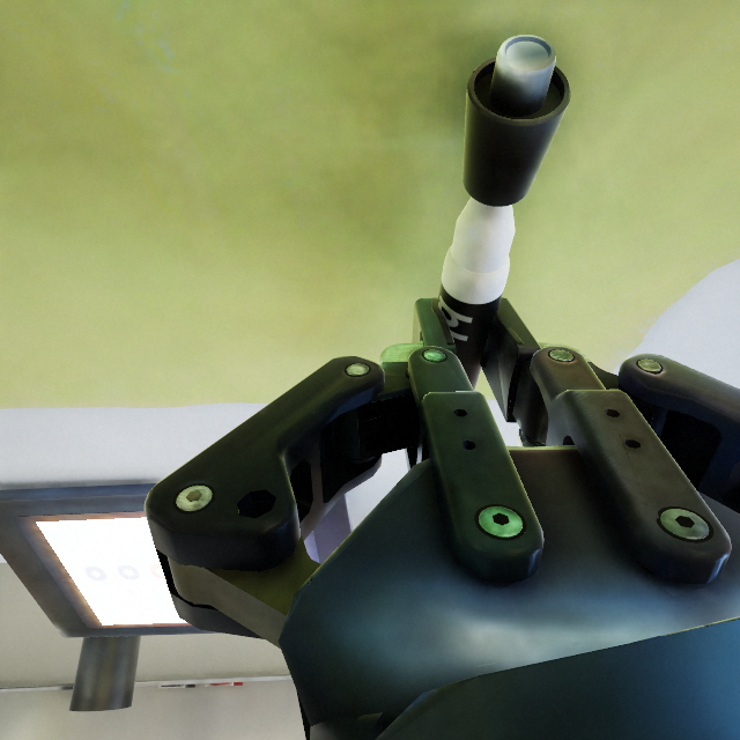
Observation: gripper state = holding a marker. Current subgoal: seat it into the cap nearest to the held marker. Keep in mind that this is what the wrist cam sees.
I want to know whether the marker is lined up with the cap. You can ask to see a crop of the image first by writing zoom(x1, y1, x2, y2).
zoom(410, 90, 630, 310)
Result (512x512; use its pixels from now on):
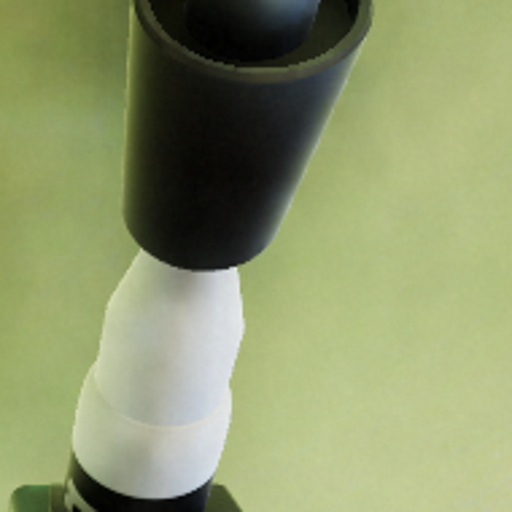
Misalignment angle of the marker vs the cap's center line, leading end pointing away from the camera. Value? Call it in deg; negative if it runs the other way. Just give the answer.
11
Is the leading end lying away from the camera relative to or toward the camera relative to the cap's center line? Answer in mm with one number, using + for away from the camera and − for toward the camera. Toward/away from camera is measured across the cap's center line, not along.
0
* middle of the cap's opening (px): x=200, y=209
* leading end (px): x=193, y=238
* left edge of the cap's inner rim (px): x=125, y=195
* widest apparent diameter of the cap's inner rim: 154 px
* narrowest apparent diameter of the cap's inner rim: 115 px
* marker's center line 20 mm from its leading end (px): x=158, y=389
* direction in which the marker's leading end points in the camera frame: [0.01, -0.58, -0.82]
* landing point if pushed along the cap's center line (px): x=199, y=210
